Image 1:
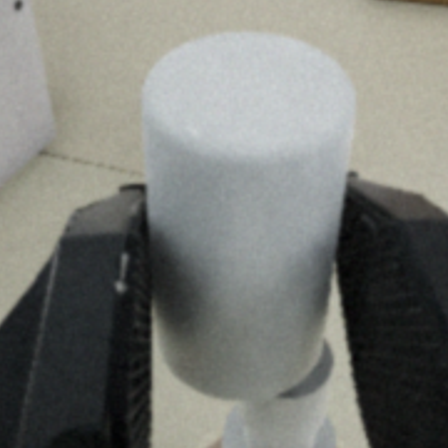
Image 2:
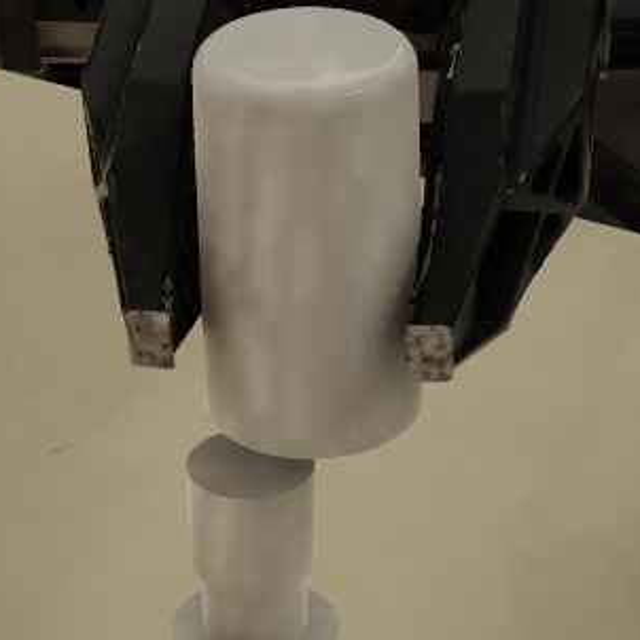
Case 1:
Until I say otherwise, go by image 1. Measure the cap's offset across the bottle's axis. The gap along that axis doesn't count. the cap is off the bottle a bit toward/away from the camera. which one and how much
toward, 1.8 mm
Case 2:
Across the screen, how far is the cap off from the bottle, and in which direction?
7.1 mm to the left
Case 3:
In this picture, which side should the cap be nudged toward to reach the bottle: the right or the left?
It should be nudged toward the right.
